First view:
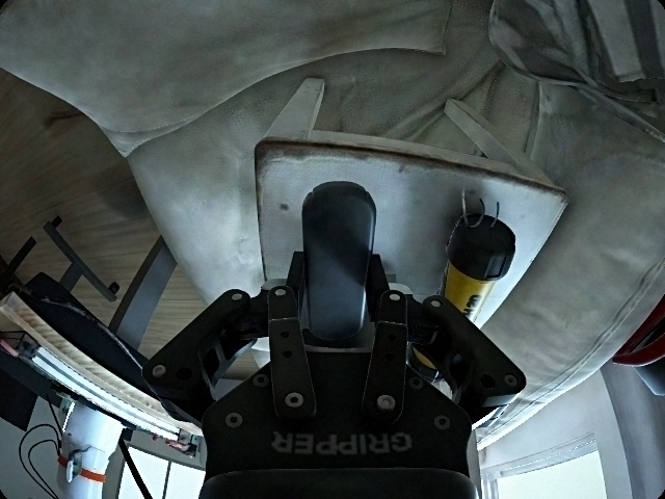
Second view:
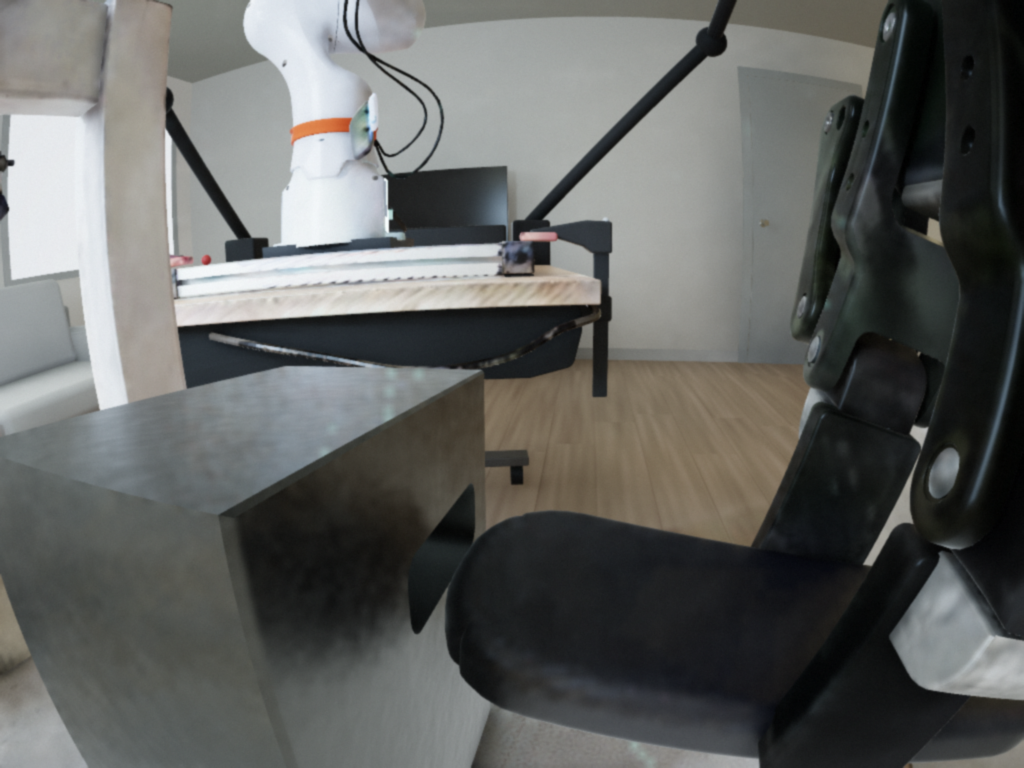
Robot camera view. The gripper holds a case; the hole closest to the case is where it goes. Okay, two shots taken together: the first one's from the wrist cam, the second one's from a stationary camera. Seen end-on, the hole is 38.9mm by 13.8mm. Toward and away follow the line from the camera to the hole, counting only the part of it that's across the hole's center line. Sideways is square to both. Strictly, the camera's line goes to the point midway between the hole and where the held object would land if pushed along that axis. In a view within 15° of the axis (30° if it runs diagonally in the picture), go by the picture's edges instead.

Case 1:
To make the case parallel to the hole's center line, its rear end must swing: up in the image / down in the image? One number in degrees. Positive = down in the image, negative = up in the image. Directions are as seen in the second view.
-10
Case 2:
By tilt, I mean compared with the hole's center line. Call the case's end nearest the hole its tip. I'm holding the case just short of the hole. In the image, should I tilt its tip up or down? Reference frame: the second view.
Down
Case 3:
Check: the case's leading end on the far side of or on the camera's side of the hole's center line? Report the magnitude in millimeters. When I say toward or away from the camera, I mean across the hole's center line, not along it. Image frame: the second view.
Camera's side, 7 mm
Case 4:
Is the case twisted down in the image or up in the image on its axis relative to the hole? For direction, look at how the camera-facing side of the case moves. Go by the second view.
Down
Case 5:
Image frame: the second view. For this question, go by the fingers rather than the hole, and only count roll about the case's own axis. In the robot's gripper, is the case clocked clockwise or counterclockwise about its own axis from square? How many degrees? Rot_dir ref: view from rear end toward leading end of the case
Counterclockwise, 7°
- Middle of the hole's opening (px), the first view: (324, 338)
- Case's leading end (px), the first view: (335, 334)
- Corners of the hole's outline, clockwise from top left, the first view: (300, 328), (351, 331), (350, 348), (297, 343)
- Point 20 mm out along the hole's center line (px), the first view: (321, 323)
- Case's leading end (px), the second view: (458, 579)
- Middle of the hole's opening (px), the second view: (448, 549)
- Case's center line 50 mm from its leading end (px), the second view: (762, 645)
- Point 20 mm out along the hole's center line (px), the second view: (562, 559)
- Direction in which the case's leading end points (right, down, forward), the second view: [-0.96, -0.19, 0.22]
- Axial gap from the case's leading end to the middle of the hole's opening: 4 mm
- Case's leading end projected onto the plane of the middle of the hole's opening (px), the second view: (433, 576)
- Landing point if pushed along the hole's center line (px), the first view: (335, 337)
